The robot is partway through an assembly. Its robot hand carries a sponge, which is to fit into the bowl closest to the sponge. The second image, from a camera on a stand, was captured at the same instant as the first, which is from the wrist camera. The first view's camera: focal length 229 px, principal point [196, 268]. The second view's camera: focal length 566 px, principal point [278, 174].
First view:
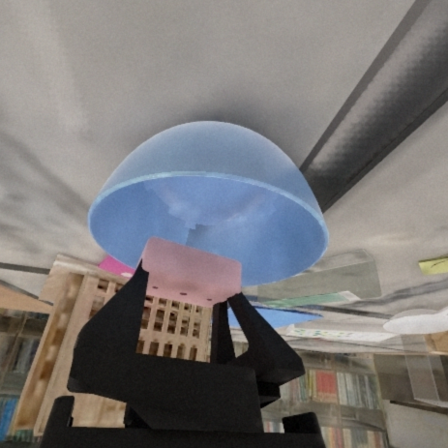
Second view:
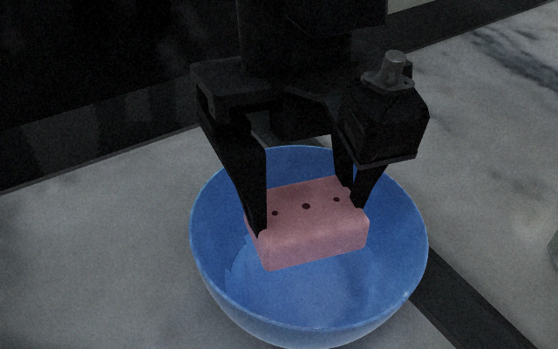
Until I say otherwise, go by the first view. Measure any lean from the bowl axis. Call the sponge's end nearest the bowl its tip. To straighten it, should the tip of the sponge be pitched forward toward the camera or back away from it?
The tip should be pitched forward toward the camera.

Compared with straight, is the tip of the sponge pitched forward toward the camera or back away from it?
The tip is pitched back away from the camera.

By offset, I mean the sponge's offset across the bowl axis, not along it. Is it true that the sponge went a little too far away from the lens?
Yes

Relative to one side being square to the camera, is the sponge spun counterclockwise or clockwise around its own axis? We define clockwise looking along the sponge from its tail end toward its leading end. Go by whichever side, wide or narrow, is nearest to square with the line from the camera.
Clockwise
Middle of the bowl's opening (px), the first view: [203, 254]
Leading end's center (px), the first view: [187, 260]
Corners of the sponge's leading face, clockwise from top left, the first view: [151, 233], [241, 260], [213, 280], [138, 261]
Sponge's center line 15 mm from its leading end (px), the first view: [185, 280]
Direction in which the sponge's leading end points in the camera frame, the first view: [0.10, -0.90, 0.42]
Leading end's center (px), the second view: [303, 235]
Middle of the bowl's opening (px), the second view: [309, 223]
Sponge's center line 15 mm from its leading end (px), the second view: [305, 217]
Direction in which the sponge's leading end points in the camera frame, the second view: [-0.04, 0.75, 0.66]
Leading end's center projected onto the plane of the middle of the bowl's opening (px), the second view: [302, 238]
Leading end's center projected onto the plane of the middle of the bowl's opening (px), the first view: [188, 256]

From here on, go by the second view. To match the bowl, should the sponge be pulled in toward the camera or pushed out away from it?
Pushed out

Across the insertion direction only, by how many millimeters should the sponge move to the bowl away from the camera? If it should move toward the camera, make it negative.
+12.3 mm
